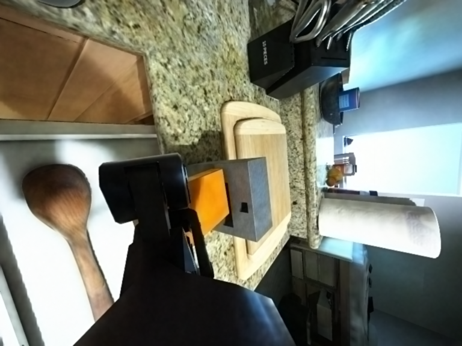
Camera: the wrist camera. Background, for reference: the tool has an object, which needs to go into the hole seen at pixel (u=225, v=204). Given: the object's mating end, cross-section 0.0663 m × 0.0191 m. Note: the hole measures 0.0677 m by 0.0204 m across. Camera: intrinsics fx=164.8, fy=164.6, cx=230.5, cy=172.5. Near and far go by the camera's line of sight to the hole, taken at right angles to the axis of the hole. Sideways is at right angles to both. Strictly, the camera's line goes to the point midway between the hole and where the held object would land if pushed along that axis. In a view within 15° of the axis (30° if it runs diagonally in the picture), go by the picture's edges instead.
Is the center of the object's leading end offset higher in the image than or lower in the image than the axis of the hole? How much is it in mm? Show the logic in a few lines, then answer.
Leading end at (220, 191), hole at (225, 204)
Gap along the axis ≈ 8.5 mm
Pushed straight in, it lands at (224, 189)
Its miss has a component of 14.2 px toward the top of the picture
Scale that way ≈ 0.69 px/mm
Offset = 14.2 / 0.69 = 20.6 mm
=> higher, 20.6 mm

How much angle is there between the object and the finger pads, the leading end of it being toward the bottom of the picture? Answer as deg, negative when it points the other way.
0

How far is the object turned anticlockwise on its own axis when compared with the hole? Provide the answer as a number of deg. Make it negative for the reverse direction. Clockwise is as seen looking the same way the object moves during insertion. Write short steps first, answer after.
Across its leading end, its midline runs from (217, 168) to (224, 212)
Matched to the hole, that would run from (216, 168) to (224, 212)
So it's rolled about 2° clockwise
=> -2

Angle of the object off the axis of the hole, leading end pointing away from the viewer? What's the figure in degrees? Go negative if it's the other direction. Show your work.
Leading end at (220, 191)
50 mm back along its center line: (197, 206)
If it were straight, that would be at (192, 202)
The difference has a component of 2.3 px toward the viewer
At about 0.52 px/mm, that's 2.3 / 0.52 = 4.4 mm
Its back end leans asin(4.4 / 50) = 5° that way, so its leading end points away from the viewer
=> 5

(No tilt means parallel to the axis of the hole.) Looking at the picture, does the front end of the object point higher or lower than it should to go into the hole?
higher

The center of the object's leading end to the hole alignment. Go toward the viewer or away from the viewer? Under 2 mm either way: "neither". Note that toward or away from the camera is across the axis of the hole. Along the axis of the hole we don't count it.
away

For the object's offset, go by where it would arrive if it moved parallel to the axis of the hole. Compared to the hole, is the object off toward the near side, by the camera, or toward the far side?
Toward the near side, 11.4 mm.

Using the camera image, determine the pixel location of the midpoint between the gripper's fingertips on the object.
(174, 215)

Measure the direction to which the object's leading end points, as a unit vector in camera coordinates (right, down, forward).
[0.49, -0.25, 0.83]

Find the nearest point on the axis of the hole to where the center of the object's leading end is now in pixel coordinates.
(221, 206)
